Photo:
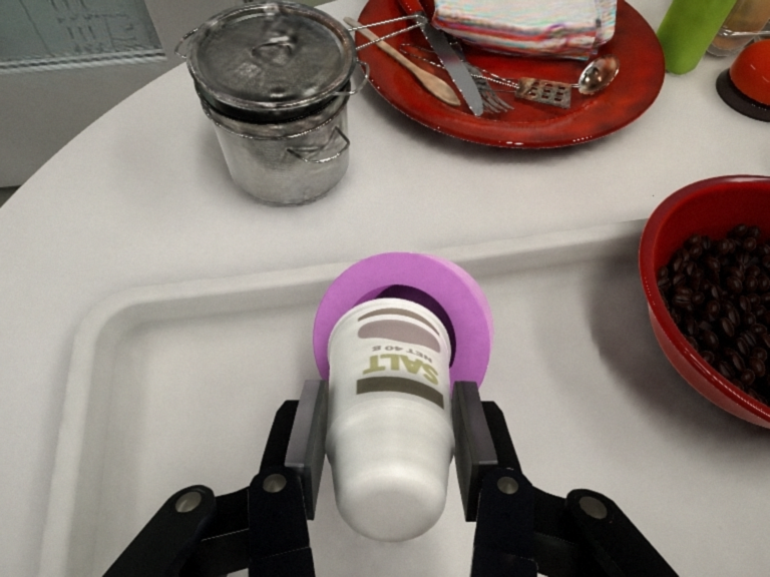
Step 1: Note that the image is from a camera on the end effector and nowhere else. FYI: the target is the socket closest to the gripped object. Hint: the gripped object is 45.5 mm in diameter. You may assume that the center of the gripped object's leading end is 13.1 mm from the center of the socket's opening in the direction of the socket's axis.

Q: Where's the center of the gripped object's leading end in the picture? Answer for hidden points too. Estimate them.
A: (389, 350)

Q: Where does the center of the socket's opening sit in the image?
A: (397, 343)

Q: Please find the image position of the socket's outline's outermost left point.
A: (341, 340)

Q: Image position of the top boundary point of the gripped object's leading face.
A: (389, 297)

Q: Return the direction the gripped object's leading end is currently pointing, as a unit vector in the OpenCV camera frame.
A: [0.00, -0.46, 0.89]

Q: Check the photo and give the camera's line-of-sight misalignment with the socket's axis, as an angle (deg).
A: 16°

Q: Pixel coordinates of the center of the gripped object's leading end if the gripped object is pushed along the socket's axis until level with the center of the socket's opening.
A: (396, 345)

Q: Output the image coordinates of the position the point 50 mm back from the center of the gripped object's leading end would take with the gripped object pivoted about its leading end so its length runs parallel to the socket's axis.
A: (346, 382)

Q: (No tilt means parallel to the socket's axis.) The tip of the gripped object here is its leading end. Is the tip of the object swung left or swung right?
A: It's swung left.

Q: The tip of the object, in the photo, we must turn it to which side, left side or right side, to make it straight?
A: right

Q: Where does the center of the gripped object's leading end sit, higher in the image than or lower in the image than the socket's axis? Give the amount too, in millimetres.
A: Lower, 1 mm

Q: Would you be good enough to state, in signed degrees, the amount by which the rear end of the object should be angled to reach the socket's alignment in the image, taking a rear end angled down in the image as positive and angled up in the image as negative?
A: -24°

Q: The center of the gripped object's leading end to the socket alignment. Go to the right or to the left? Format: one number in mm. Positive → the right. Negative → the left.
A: 0

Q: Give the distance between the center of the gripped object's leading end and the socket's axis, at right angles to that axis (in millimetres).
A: 1 mm
